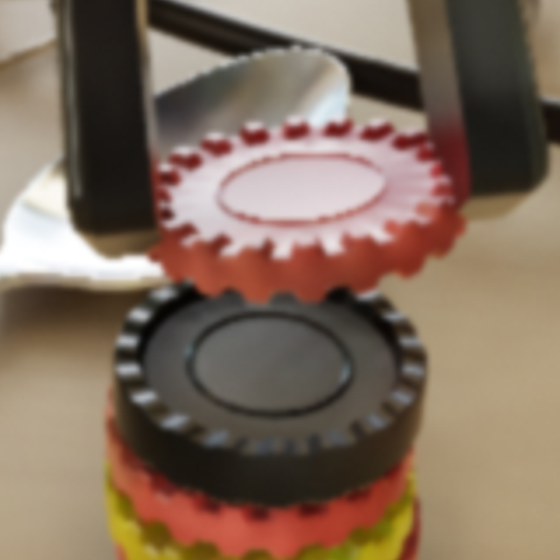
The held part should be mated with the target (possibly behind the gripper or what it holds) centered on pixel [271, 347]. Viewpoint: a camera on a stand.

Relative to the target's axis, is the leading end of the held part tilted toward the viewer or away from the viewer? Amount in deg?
Toward, 6°

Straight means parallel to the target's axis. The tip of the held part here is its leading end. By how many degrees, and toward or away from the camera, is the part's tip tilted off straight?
6 degrees, toward the camera.

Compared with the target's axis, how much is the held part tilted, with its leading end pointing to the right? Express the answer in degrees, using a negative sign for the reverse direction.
+8

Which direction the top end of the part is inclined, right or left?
It is inclined to the left.
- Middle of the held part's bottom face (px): (304, 224)
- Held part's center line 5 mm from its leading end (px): (300, 177)
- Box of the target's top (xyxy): [112, 259, 428, 456]
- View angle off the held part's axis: 65°
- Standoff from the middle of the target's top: 14.3 mm
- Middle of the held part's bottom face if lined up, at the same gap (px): (277, 223)
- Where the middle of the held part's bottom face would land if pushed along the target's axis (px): (297, 348)
